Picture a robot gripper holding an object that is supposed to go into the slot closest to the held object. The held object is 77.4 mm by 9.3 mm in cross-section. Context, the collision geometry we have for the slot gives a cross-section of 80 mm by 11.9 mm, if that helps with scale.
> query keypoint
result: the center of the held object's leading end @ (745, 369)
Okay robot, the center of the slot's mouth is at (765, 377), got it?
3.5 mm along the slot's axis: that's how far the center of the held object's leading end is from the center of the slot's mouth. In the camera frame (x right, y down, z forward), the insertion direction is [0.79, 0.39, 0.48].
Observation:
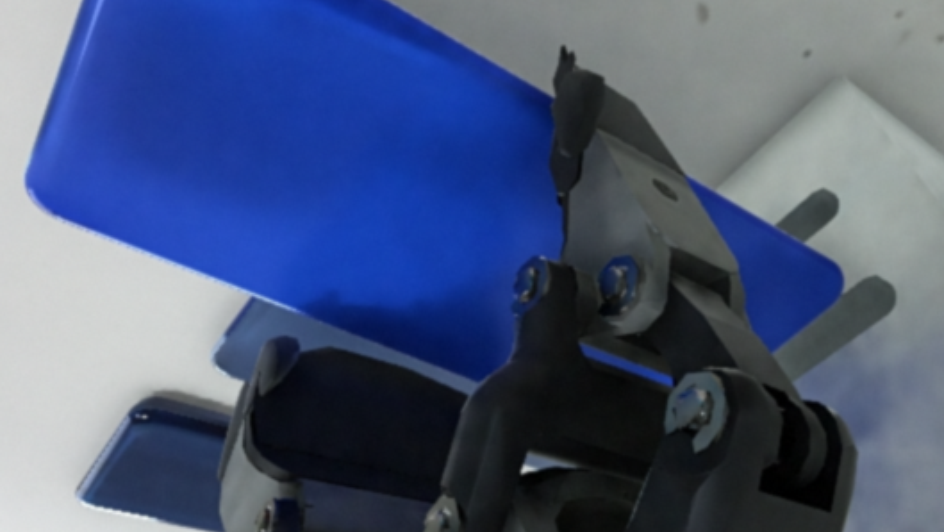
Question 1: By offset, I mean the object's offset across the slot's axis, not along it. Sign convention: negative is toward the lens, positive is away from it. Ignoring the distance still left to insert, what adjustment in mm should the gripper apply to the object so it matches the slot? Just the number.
-3.8
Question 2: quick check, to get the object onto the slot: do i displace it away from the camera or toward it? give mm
toward the camera, 3.8 mm
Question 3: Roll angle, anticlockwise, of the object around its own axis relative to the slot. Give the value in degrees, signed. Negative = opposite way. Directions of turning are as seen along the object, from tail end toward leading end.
0.3
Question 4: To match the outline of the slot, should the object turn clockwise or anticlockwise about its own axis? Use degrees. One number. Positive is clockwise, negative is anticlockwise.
0.3
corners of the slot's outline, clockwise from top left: (656, 434), (880, 265), (903, 303), (666, 472)
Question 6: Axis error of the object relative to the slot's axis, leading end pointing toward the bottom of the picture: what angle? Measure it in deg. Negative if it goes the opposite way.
1.1
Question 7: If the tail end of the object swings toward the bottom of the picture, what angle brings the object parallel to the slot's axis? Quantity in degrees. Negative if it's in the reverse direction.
1.1
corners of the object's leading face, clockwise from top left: (658, 428), (841, 278), (850, 297), (662, 447)
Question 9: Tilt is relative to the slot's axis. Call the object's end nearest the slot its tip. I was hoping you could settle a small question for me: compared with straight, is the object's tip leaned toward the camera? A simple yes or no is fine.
Yes
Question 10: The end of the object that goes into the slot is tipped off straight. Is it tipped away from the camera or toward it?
toward
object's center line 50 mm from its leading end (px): (591, 296)
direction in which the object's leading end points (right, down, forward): [0.82, 0.42, 0.39]
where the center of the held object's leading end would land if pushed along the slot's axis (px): (754, 373)
